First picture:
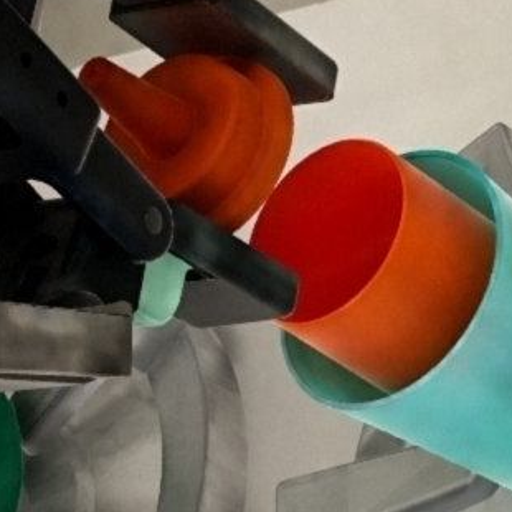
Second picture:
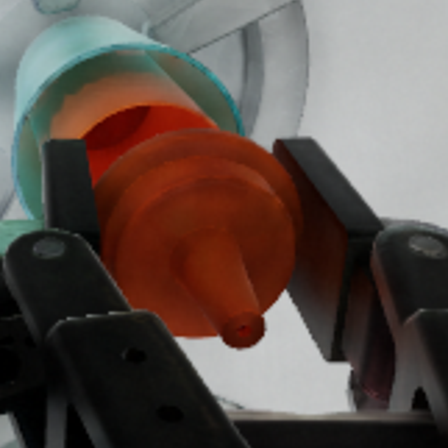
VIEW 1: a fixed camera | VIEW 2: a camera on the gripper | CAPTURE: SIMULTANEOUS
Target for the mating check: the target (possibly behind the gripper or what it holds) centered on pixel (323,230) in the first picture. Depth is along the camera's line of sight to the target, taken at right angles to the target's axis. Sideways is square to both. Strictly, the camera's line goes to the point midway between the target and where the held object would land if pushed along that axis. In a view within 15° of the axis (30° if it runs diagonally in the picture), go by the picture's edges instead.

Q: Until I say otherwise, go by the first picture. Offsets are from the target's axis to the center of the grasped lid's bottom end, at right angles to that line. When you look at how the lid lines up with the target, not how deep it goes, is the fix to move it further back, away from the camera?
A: No

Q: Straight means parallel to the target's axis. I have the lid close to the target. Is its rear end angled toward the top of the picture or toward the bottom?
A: Top

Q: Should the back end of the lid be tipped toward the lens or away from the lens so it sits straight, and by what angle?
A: Away from the lens, 3°

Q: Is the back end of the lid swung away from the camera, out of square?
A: No

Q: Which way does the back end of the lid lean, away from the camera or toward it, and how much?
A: Toward the camera, 3 degrees.
